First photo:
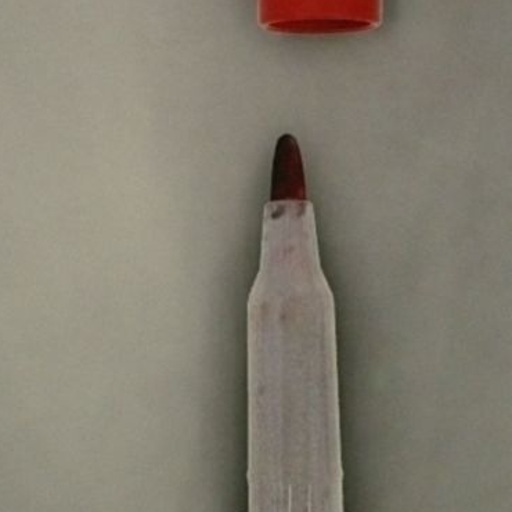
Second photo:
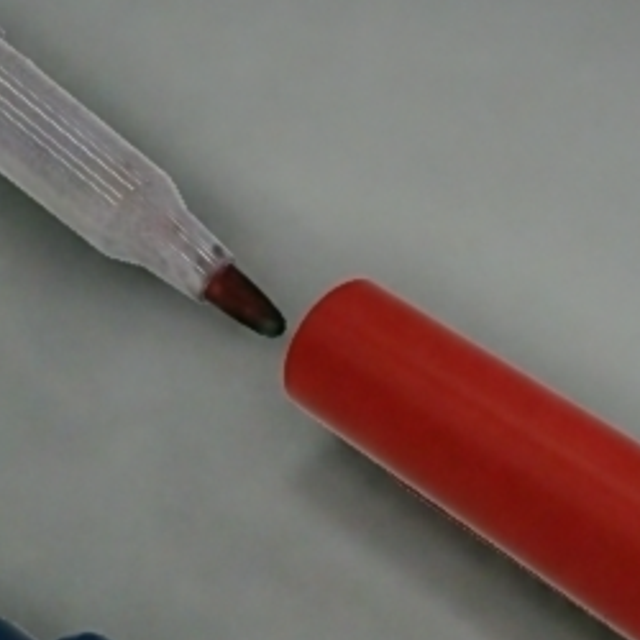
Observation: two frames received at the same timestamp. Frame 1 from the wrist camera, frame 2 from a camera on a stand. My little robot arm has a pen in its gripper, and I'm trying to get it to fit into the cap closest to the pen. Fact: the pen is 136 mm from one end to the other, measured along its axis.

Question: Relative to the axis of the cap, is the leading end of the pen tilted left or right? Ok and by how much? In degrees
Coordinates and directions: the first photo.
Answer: 1.2° left

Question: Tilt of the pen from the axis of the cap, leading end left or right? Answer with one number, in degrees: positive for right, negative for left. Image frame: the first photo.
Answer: -1.2

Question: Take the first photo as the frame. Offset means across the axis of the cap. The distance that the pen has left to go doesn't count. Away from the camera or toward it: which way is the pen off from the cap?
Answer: away

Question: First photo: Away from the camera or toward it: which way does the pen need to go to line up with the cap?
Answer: toward

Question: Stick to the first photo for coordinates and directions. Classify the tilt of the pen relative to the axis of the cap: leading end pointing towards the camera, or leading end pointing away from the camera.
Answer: away

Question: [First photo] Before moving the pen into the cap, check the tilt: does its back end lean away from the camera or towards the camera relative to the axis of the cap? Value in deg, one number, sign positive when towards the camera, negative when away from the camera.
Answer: +12.4

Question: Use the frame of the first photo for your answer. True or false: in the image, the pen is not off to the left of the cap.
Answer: False

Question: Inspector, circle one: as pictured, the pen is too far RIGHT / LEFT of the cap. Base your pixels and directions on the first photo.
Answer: Left

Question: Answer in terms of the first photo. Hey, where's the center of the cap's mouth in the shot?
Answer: [319, 26]

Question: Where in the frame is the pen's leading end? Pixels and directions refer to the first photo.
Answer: [286, 134]

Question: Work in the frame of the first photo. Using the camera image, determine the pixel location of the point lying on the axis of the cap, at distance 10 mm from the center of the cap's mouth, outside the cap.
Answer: [320, 140]

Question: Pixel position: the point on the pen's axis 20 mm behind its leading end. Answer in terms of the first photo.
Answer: [291, 340]

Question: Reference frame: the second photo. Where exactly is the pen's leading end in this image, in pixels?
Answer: [282, 332]

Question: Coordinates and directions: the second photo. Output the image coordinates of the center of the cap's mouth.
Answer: [331, 341]

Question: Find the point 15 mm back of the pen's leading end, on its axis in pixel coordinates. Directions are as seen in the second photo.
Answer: [146, 223]

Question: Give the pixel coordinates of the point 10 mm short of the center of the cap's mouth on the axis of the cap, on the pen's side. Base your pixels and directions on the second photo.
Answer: [238, 281]

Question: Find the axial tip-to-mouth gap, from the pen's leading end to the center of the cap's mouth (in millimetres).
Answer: 9

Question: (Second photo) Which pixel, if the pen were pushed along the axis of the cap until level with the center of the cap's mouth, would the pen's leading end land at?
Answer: [367, 388]

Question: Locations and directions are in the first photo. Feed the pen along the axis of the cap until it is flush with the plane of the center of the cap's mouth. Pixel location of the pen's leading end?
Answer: [286, 37]

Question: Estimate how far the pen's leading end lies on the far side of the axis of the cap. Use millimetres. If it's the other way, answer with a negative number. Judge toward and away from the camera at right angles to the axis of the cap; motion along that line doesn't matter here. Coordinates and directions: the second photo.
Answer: +8

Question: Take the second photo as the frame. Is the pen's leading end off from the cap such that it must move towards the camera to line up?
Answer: yes

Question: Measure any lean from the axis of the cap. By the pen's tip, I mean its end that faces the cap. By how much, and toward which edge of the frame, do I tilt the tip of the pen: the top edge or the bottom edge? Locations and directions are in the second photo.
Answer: 5.4° toward the top edge

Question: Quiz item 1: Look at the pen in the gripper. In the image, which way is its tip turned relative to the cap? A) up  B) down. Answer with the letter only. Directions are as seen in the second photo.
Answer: B
